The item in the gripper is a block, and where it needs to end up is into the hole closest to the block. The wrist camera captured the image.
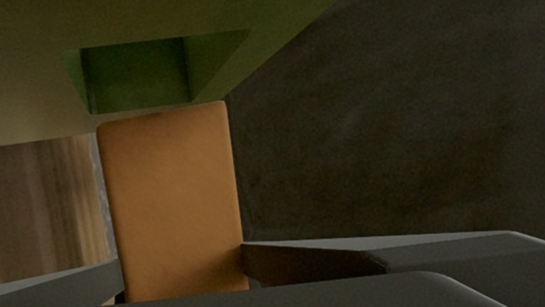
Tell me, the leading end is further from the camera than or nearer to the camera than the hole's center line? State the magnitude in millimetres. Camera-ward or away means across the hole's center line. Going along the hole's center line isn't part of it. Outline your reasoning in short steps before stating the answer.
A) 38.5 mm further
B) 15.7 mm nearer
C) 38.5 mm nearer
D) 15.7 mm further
Leading end at x=161, y=123, hole at x=147, y=85
Gap along the axis ≈ 10.4 mm
Pushed straight in, it lands at x=157, y=97
Its miss has a component of 13.2 px further from the camera
Scale that way ≈ 0.84 px/mm
Offset = 13.2 / 0.84 = 15.7 mm
Final answer: D
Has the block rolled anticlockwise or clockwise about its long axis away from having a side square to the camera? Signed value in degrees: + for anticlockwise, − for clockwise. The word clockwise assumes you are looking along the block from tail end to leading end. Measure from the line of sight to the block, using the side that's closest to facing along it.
1
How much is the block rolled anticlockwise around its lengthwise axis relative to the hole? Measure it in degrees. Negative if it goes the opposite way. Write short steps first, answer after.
Across its leading end, its midline runs from x=112, y=132 to x=212, y=114
Matched to the hole, that would run from x=111, y=131 to x=210, y=116
So it's rolled about 10° anticlockwise
Final answer: 10
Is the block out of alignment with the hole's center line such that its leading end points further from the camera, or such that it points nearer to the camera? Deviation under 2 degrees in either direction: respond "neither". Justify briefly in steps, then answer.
If it were straight, the block would be seen about 80° from end-on
It's seen about 81° from end-on
Its tail end leans 81 - 80 = 1° further from the camera, so its leading end points nearer to the camera
Final answer: neither
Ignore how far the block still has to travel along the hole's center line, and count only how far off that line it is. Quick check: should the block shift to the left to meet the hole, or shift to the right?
It should shift to the left.
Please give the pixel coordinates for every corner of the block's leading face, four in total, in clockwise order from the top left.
x=93, y=122, x=225, y=97, x=204, y=124, x=124, y=139
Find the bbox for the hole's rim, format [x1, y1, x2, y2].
[56, 28, 254, 115]
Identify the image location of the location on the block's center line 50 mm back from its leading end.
x=180, y=245
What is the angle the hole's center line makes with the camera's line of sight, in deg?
72 degrees
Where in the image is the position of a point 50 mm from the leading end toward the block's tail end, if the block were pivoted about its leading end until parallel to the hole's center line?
x=179, y=246
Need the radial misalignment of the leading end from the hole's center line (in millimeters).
16.0 mm
